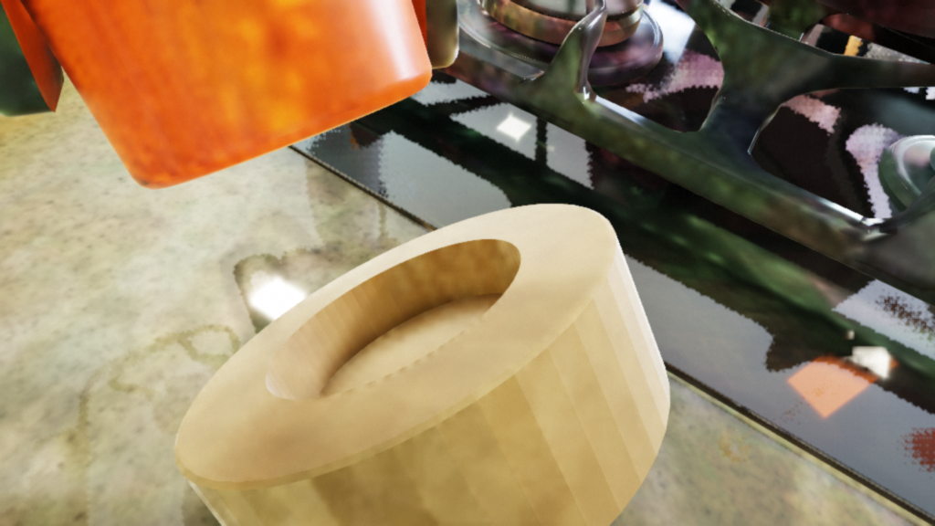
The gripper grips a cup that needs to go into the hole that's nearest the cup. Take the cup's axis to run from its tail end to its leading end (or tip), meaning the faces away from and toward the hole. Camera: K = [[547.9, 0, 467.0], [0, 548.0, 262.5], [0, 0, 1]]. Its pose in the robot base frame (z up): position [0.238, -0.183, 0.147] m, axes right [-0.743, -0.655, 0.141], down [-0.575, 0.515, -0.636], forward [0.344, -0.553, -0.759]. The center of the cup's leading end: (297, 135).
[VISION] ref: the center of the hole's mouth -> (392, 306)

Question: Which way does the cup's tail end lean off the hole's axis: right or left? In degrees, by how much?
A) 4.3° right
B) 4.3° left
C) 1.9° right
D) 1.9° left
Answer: A

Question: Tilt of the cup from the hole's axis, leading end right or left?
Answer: left

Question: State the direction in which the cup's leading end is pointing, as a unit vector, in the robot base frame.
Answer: [-0.63, 0.05, -0.78]

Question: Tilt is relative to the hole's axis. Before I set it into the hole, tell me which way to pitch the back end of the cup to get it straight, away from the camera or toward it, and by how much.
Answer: Away from the camera by 2.8°

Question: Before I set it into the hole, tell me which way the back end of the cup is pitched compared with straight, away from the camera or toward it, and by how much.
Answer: Toward the camera by 2.8°

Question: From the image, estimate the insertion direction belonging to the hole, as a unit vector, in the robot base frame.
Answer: [-0.69, 0.00, -0.73]

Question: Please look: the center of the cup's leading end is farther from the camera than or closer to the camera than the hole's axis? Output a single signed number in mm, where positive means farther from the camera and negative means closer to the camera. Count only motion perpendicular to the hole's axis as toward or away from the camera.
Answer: 0

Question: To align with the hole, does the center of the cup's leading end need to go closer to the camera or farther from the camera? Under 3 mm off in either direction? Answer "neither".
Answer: neither

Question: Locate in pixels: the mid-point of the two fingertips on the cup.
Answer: (251, 93)

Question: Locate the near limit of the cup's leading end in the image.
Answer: (299, 142)

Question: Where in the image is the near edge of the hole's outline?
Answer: (421, 357)

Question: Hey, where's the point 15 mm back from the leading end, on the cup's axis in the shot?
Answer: (256, 45)

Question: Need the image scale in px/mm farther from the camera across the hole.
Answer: 1.7

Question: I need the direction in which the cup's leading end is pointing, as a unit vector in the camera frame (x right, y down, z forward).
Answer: [0.33, 0.88, 0.35]

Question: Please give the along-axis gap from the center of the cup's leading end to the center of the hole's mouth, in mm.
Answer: 35

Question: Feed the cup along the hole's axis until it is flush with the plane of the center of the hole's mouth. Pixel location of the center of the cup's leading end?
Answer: (391, 308)

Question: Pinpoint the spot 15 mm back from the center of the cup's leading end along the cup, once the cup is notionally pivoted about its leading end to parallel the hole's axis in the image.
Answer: (249, 48)
